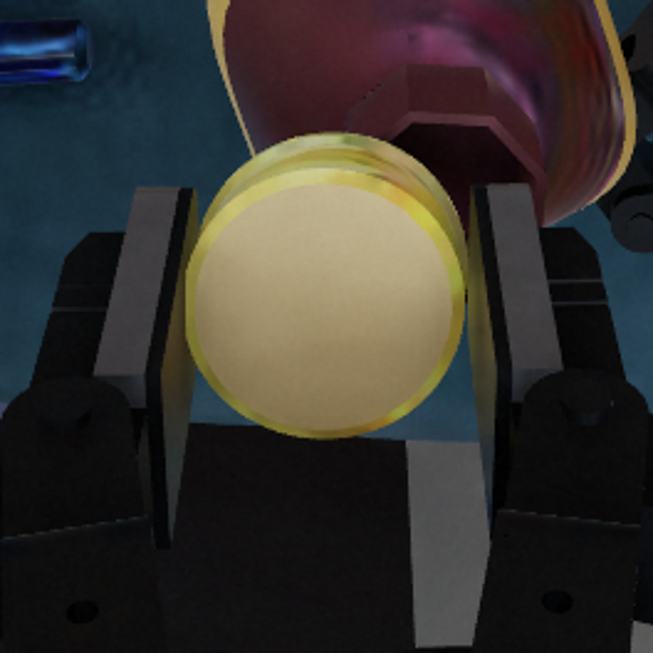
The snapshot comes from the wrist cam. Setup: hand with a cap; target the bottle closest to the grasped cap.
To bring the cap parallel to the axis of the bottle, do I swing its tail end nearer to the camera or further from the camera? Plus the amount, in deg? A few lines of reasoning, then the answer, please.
Leading end at (332, 263)
20 mm back along its center line: (328, 302)
If it were straight, that would be at (328, 338)
The difference has a component of 34.9 px nearer to the camera
At about 8.21 px/mm, that's 34.9 / 8.21 = 4.3 mm
Its tail end leans asin(4.3 / 20) = 12° that way, so its leading end points further from the camera
Final answer: Further, 12°
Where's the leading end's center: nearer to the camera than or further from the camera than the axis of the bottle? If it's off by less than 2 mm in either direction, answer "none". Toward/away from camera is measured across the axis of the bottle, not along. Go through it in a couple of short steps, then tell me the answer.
Leading end at (332, 263), bottle at (444, 209)
Gap along the axis ≈ 9.2 mm
Pushed straight on, it lands at (333, 233)
Its miss has a component of 19.0 px further from the camera
Scale that way ≈ 7.29 px/mm
Offset = 19.0 / 7.29 = 2.6 mm
Final answer: Further
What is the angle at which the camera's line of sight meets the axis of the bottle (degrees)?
23°
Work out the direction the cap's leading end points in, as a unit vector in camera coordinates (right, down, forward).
[-0.05, -0.02, 1.00]
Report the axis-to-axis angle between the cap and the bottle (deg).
12°
